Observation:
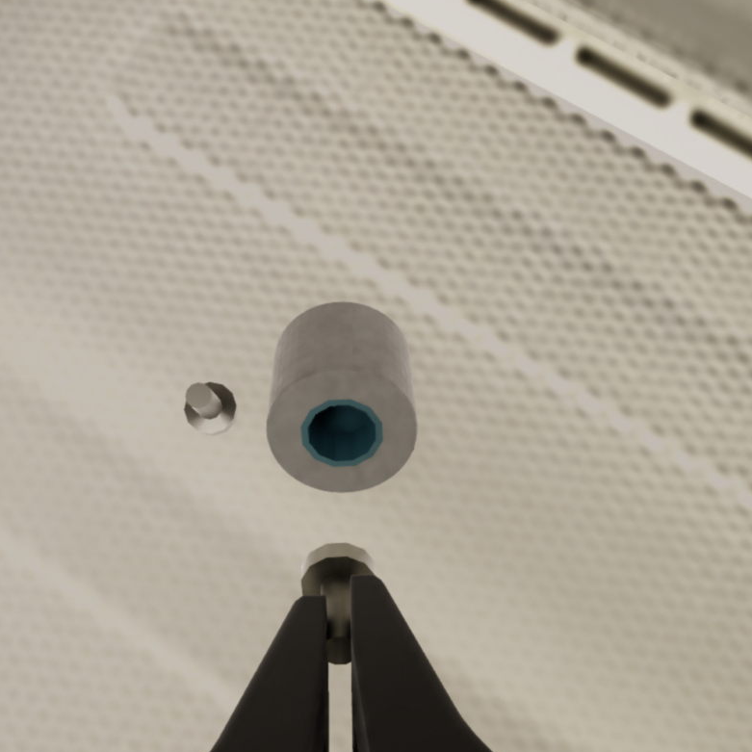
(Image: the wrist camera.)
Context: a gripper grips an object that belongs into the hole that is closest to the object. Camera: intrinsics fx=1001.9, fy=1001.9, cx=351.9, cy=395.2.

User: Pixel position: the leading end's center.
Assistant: (338, 571)

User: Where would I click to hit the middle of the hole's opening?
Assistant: (341, 433)

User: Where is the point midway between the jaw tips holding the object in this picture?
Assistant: (339, 625)

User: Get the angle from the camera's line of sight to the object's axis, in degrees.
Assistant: 42

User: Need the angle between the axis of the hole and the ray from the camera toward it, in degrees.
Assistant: 35

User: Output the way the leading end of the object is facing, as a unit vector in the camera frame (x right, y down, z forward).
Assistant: [-0.02, -0.52, 0.85]

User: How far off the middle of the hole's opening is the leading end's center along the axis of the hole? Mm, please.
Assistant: 32.9 mm

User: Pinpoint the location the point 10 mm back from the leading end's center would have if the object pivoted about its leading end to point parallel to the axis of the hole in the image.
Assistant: (338, 632)

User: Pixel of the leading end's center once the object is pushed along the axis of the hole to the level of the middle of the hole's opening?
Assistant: (340, 420)

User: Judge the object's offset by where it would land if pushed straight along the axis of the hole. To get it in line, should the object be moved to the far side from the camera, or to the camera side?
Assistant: To the far side from the camera, 2.4 mm.

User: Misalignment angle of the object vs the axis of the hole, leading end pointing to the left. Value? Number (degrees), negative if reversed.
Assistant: 1

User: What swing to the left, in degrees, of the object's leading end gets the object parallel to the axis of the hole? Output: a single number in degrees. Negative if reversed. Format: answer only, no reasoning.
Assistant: -1

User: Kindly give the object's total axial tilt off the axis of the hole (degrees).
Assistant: 1
